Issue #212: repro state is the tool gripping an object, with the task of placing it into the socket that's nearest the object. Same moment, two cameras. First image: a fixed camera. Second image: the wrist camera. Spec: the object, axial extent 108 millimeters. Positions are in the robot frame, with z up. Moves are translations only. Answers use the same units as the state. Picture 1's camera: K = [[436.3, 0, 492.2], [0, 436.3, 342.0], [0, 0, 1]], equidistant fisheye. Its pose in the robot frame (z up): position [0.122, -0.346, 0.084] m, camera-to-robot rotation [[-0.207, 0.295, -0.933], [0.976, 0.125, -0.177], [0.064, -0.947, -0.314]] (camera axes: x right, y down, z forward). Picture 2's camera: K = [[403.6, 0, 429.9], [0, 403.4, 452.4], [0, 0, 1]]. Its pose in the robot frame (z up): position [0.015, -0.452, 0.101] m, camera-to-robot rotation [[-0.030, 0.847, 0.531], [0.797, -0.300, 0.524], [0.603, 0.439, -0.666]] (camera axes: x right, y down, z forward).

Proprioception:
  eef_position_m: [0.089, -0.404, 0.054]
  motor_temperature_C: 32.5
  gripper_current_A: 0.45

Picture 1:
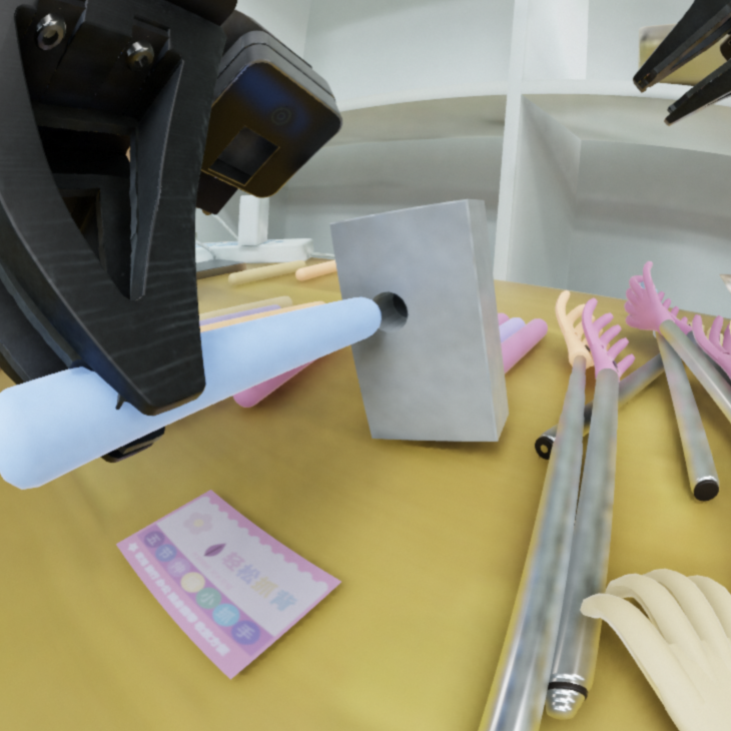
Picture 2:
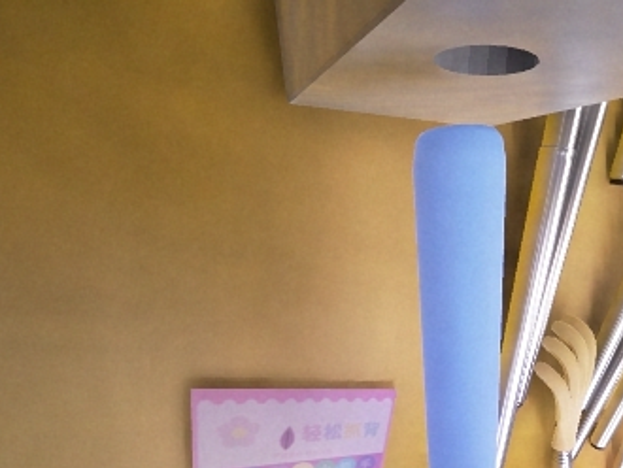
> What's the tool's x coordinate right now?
0.089

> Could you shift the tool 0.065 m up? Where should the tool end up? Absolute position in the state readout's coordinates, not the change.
[0.089, -0.404, 0.119]

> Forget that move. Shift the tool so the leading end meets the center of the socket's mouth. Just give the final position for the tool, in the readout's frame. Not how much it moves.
[0.081, -0.400, 0.054]
